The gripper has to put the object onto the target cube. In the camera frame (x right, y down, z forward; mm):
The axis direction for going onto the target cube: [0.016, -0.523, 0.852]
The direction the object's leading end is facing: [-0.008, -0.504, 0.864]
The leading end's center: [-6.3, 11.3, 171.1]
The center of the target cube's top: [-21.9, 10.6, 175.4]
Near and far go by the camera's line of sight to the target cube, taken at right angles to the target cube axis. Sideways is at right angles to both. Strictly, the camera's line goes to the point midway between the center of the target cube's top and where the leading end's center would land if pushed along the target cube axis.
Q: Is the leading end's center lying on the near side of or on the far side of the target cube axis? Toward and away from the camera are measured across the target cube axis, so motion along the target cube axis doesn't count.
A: Near side
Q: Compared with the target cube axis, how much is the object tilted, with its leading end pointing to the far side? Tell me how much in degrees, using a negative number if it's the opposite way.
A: +1.5
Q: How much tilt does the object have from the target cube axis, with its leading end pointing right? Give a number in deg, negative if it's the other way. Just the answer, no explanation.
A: -1.2
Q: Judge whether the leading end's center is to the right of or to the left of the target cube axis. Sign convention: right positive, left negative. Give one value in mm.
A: +15
